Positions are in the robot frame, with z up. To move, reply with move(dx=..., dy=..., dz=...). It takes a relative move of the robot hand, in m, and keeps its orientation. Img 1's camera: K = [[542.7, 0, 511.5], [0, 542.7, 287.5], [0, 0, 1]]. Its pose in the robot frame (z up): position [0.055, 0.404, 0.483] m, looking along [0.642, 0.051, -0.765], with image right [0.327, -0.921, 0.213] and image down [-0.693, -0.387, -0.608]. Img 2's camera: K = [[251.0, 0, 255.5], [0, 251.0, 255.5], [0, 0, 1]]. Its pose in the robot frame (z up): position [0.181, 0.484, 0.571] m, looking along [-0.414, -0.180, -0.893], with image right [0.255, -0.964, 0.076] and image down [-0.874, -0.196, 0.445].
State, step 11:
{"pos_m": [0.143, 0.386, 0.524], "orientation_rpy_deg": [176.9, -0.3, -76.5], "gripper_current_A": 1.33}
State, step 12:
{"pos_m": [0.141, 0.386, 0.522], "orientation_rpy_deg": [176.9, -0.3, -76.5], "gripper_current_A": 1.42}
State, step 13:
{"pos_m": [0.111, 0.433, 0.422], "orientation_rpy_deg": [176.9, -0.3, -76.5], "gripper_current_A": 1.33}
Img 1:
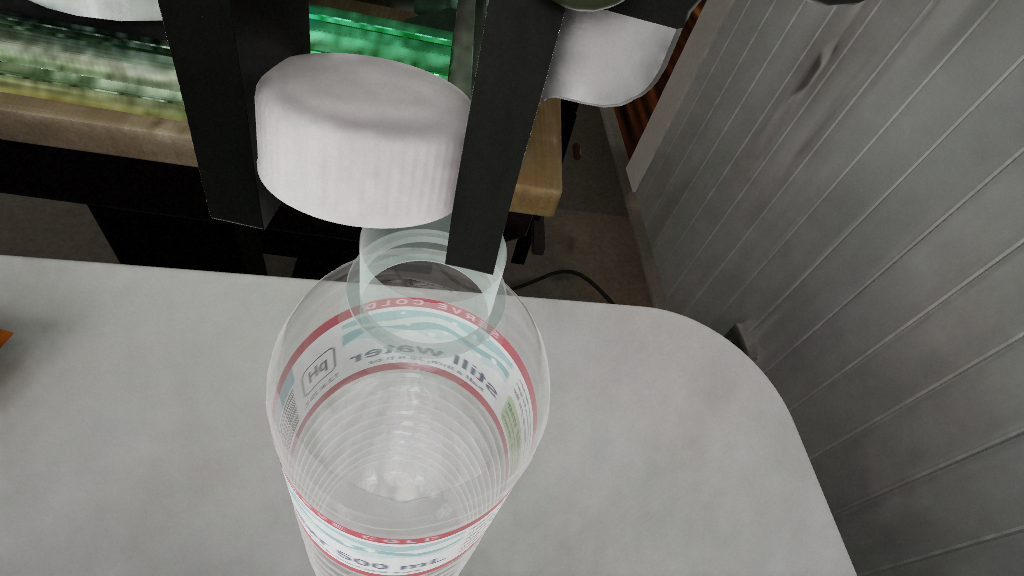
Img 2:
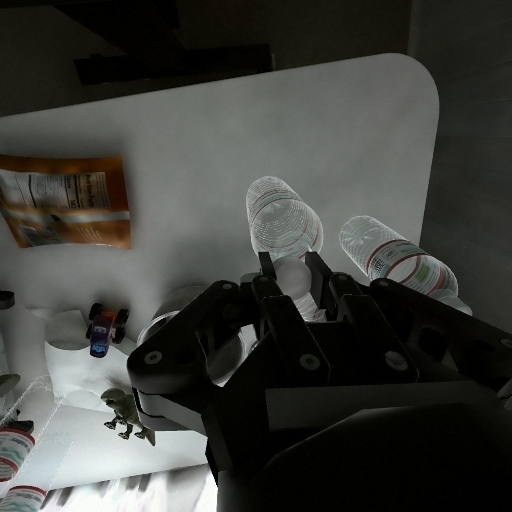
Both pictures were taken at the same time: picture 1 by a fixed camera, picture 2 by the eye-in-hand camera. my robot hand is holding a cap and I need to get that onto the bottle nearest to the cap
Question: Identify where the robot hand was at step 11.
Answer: [0.143, 0.386, 0.524]
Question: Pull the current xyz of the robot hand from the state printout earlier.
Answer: [0.111, 0.433, 0.422]
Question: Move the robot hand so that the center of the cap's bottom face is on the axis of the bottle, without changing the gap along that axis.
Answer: move(dx=0.005, dy=-0.009, dz=0.000)
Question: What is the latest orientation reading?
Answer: [176.9, -0.3, -76.5]
